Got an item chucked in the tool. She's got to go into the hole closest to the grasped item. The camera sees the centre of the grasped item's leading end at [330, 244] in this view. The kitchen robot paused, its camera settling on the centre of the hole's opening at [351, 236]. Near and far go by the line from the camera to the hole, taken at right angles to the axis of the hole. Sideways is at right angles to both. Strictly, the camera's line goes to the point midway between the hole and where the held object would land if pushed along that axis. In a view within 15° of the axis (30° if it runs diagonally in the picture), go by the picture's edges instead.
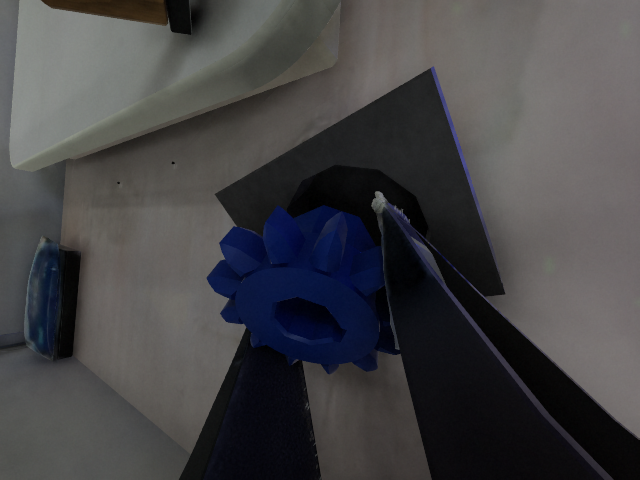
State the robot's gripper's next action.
Tilt the item's back end 8° left, pivoting on its leading end. Shift the item 4.8 mm right and 3.6 mm to the near side. Then push it straight in.
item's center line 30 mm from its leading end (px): [304, 322]
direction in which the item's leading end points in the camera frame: [0.23, -0.59, 0.78]
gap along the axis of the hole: 4.1 mm
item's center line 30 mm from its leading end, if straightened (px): [286, 314]
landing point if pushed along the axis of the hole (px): [334, 237]
